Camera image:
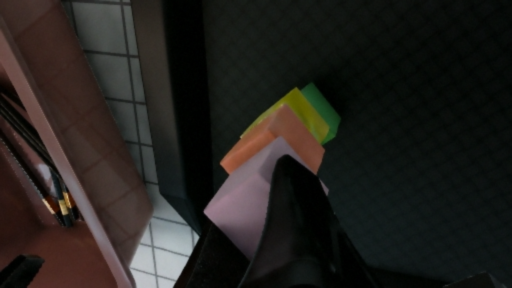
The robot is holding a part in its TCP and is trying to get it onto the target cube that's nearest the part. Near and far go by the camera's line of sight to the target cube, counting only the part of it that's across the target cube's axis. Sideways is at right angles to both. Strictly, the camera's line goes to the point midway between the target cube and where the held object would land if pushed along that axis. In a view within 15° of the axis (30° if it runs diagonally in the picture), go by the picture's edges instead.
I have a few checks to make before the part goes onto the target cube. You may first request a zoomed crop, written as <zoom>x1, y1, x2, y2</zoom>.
<zoom>200, 78, 410, 288</zoom>
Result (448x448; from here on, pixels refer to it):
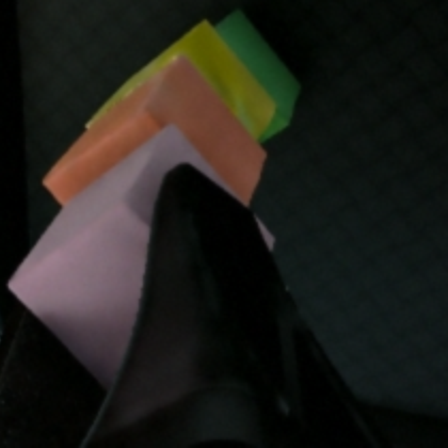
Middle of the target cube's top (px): [138, 202]
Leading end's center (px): [167, 219]
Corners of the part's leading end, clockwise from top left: [66, 201], [172, 120], [276, 238], [163, 306]
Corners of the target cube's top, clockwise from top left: [38, 183], [142, 103], [245, 224], [134, 290]
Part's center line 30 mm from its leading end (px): [128, 298]
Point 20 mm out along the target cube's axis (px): [109, 249]
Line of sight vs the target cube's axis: 34°
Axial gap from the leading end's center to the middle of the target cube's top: 3 mm
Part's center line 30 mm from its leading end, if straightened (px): [126, 297]
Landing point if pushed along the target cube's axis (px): [171, 213]

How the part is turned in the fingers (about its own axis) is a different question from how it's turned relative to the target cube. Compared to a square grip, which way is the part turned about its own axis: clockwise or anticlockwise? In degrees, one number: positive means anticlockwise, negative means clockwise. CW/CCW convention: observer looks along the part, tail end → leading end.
0

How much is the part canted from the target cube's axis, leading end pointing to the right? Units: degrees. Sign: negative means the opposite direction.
-1

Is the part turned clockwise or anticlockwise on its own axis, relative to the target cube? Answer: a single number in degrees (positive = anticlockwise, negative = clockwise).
1
